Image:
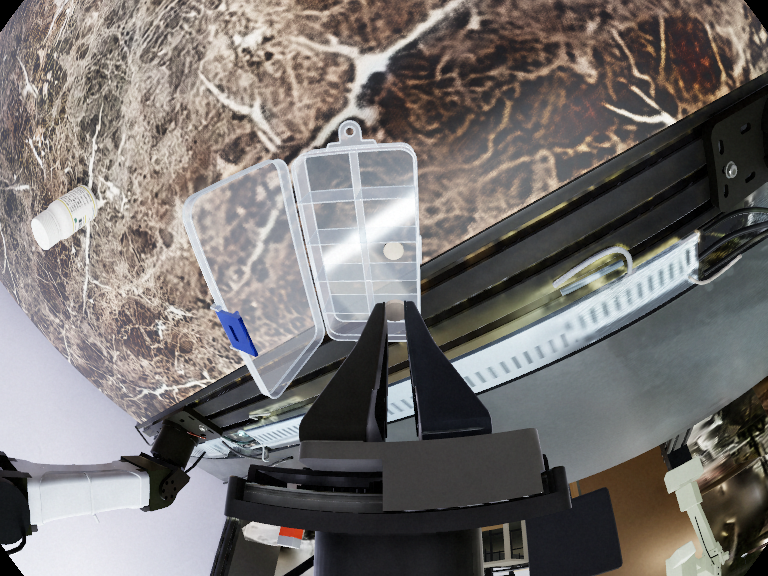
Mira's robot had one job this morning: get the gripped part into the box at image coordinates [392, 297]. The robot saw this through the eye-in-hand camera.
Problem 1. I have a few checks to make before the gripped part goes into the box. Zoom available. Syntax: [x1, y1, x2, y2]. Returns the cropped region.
[340, 210, 480, 350]
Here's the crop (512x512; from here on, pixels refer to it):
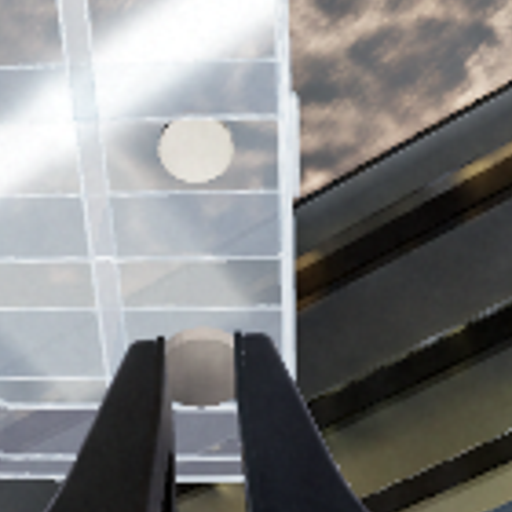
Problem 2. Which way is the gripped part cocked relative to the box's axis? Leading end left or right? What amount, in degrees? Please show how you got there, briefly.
Leading end at [201, 356]
10 mm back along its center line: [203, 406]
If it were straight, that would be at [197, 406]
The difference has a component of 6.6 px right
At about 7.92 px/mm, that's 6.6 / 7.92 = 0.8 mm
Its rear end leans asin(0.8 / 10) = 5° that way, so its leading end points left
Final answer: left, 5 degrees
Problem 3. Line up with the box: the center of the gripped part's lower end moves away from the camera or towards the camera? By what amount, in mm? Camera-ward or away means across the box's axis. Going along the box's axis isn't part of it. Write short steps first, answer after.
Leading end at [201, 356], box at [193, 320]
Gap along the axis ≈ 30.9 mm
Pushed straight in, it lands at [213, 228]
Its miss has a component of 93.9 px towards the camera
Scale that way ≈ 5.1 px/mm
Offset = 93.9 / 5.1 = 18.4 mm
Final answer: away, 18.4 mm
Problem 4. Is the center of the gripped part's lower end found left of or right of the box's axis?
right
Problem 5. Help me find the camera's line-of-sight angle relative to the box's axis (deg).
38 degrees
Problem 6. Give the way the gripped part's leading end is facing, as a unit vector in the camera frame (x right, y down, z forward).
[0.00, -0.59, 0.81]
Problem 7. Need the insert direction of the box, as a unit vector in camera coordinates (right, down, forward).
[0.09, -0.59, 0.80]
